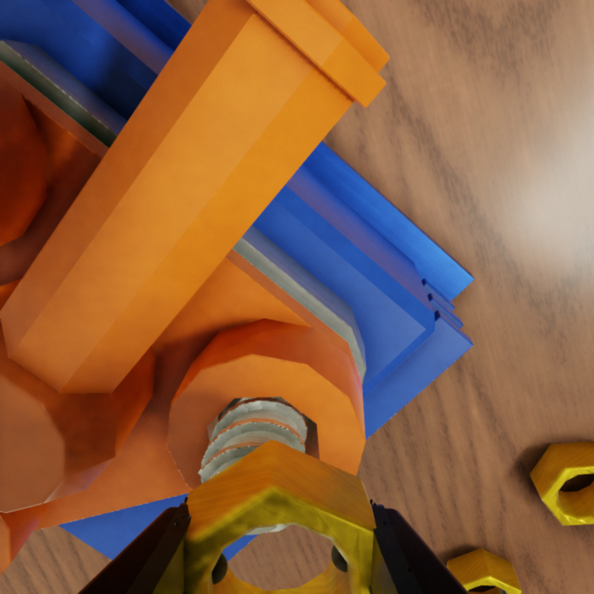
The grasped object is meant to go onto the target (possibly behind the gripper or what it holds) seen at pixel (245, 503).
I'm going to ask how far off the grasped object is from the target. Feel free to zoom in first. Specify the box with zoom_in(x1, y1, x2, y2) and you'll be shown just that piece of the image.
zoom_in(190, 284, 500, 594)
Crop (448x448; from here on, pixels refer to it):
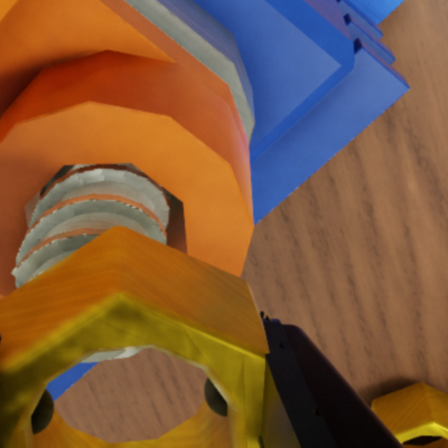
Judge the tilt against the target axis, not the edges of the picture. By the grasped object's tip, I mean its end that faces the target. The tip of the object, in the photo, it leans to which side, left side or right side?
left
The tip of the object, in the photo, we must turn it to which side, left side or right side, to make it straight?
right
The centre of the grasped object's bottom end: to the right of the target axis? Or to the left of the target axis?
Right
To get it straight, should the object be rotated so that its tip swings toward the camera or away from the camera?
Toward the camera
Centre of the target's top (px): (79, 316)
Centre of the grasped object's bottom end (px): (127, 356)
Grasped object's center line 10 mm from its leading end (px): (129, 412)
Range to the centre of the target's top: 10.6 cm
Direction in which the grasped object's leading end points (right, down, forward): [-0.05, -0.17, 0.98]
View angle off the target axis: 44°
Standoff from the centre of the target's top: 6 mm
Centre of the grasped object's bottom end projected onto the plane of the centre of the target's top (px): (132, 321)
